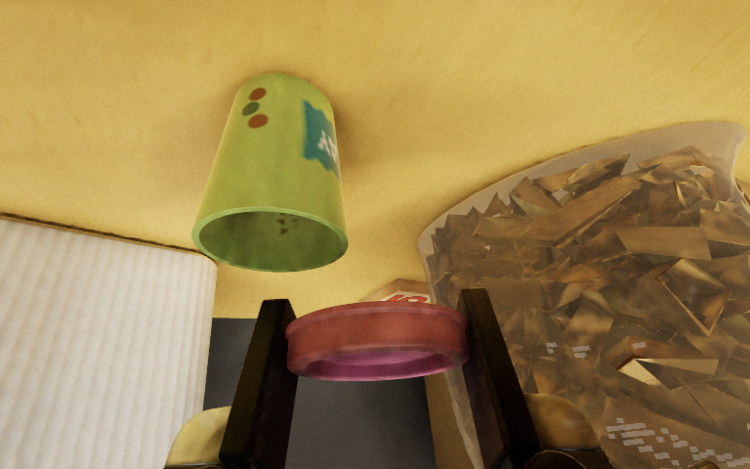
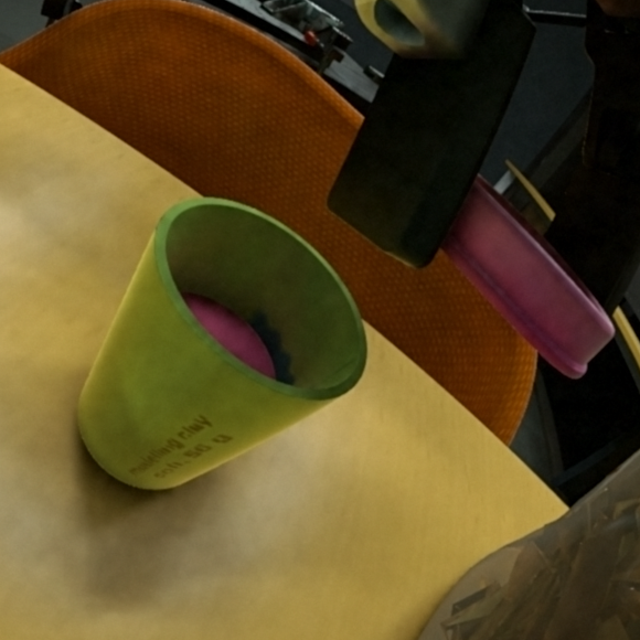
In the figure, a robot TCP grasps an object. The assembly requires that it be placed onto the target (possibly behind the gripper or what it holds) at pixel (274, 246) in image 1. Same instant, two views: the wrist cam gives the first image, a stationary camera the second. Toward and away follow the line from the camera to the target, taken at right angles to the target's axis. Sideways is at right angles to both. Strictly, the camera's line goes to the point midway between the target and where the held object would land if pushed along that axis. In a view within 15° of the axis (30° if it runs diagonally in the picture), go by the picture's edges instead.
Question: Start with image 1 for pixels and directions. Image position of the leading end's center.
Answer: [376, 331]
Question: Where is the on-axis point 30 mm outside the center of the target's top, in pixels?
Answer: [265, 350]
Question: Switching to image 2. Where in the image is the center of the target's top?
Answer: [272, 285]
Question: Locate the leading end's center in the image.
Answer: [492, 265]
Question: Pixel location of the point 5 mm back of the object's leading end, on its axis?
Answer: [510, 244]
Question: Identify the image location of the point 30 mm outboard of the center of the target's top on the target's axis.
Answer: [383, 151]
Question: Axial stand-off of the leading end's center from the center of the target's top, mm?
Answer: 26.5 mm
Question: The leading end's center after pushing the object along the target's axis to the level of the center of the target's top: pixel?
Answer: [392, 354]
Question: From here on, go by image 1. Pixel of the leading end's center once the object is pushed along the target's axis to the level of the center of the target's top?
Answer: [371, 245]
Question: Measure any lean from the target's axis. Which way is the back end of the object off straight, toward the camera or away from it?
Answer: Toward the camera, by 4.6°.
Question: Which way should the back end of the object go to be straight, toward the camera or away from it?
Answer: Away from the camera, by 4.6°.
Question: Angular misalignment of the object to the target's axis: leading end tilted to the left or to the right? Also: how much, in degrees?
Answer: 1.4° right
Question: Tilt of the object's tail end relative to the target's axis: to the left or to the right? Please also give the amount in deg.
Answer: 1.4° left
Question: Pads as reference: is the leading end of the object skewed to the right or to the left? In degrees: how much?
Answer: 0.6° left
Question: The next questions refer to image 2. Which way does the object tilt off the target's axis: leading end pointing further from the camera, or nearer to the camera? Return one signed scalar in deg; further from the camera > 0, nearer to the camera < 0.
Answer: -3.2
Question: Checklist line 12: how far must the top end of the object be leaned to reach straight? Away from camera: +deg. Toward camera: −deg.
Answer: -3.2°
